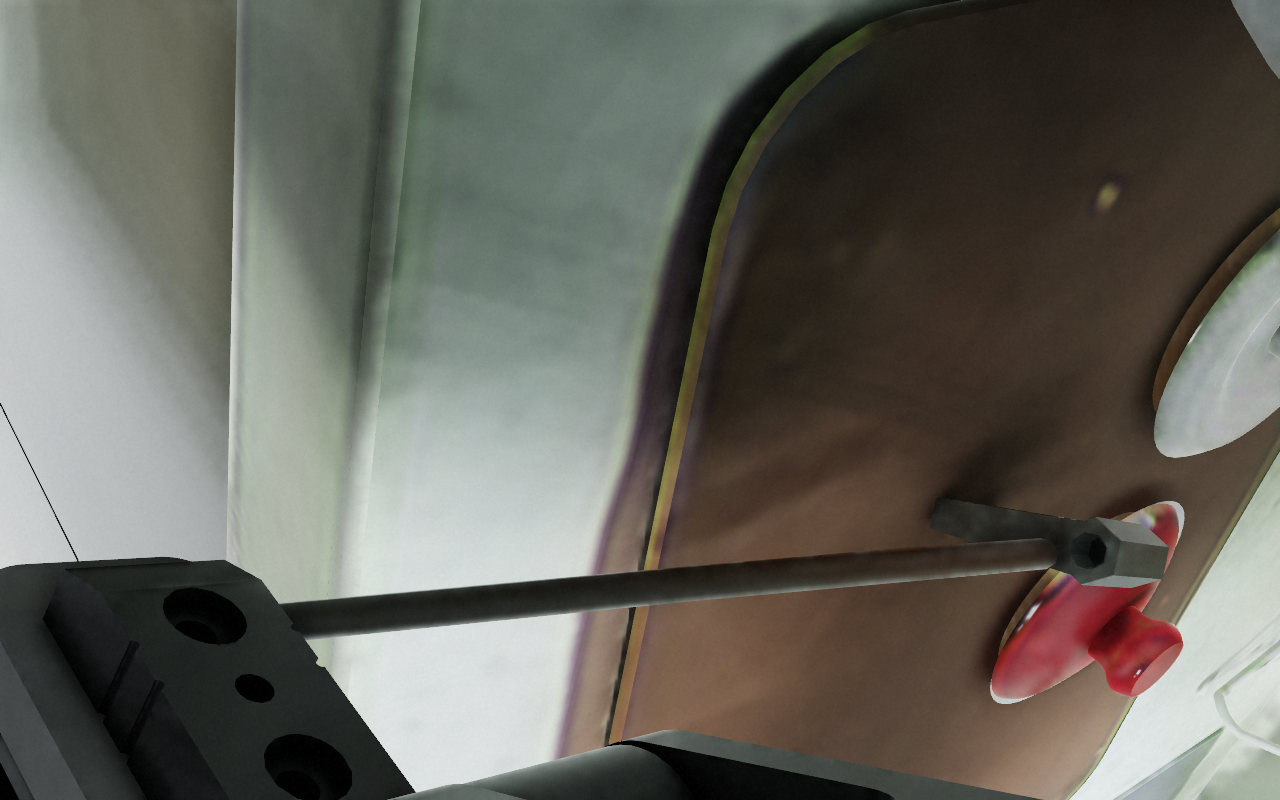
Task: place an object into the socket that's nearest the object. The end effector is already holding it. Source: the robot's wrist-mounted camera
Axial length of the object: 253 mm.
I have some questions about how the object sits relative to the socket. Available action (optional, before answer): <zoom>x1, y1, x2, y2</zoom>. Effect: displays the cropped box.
<zoom>950, 450, 1120, 620</zoom>
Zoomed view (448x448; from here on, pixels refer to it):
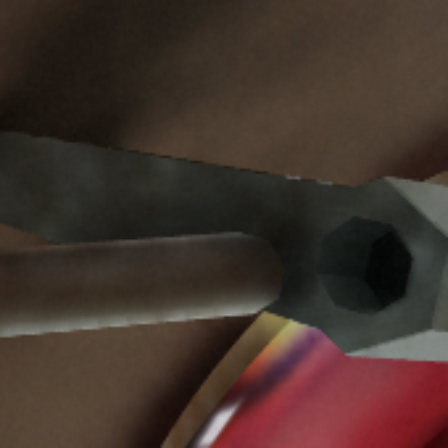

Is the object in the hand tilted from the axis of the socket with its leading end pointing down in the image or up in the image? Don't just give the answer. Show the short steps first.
Leading end at (255, 272)
30 mm back along its center line: (98, 286)
If it were straight, that would be at (93, 255)
The difference has a component of 30.8 px down in the image
At about 13.53 px/mm, that's 30.8 / 13.53 = 2.3 mm
Its rear end leans asin(2.3 / 30) = 4° that way, so its leading end points up in the image
Answer: up

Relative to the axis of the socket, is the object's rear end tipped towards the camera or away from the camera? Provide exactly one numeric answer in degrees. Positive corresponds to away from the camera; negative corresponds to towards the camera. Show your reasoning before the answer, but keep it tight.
Leading end at (255, 272)
30 mm back along its center line: (98, 286)
If it were straight, that would be at (93, 255)
The difference has a component of 7.1 px towards the camera
At about 12.67 px/mm, that's 7.1 / 12.67 = 0.6 mm
Its rear end leans asin(0.6 / 30) = 1° that way, so its leading end points away from the camera
Answer: -1

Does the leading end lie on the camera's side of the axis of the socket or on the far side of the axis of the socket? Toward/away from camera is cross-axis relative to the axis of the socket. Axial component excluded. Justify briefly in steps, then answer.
Leading end at (255, 272), socket at (363, 265)
Gap along the axis ≈ 1.3 mm
Pushed straight in, it lands at (261, 272)
Its miss has a component of 101.3 px away from the camera
Scale that way ≈ 12.19 px/mm
Offset = 101.3 / 12.19 = 8.3 mm
Answer: far side
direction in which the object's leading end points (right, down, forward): [0.63, 0.05, 0.78]
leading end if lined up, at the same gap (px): (357, 265)
